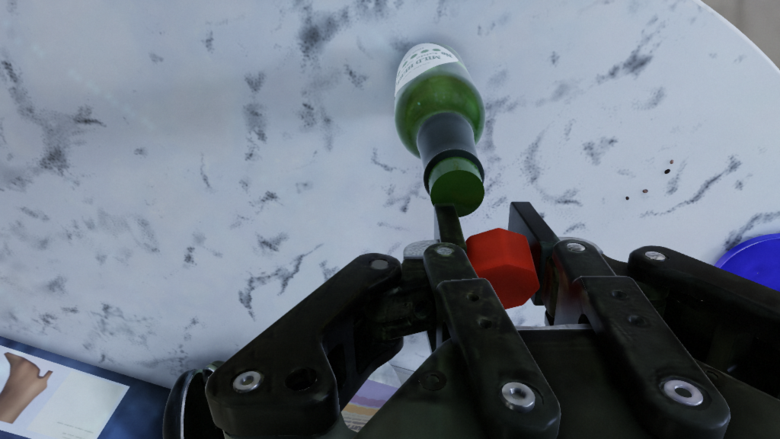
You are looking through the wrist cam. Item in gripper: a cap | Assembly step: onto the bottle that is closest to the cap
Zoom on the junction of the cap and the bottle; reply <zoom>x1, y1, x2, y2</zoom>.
<zoom>370, 170, 570, 370</zoom>
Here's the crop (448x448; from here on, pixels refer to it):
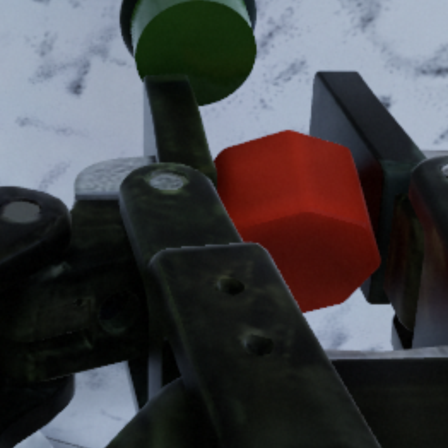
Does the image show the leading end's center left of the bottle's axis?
no
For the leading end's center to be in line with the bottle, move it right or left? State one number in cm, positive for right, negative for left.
-0.6
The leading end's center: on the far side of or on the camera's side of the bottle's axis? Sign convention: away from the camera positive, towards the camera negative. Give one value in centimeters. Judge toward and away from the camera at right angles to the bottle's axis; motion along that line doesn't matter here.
1.0
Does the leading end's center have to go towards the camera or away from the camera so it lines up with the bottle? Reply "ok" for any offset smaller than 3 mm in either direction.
towards
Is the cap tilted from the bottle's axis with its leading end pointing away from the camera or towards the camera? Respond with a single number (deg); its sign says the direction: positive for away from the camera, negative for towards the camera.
-10
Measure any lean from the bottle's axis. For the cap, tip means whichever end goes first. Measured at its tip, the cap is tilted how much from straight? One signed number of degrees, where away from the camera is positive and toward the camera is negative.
-10°
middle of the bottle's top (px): (195, 55)
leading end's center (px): (276, 190)
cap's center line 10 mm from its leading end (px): (288, 243)
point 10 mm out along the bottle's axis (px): (202, 85)
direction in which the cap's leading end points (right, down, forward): [0.00, -0.67, 0.74]
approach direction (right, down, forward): [0.02, -0.53, 0.85]
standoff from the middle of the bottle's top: 2.7 cm
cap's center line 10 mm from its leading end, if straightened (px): (289, 233)
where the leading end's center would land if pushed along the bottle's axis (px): (247, 95)
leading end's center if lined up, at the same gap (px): (217, 145)
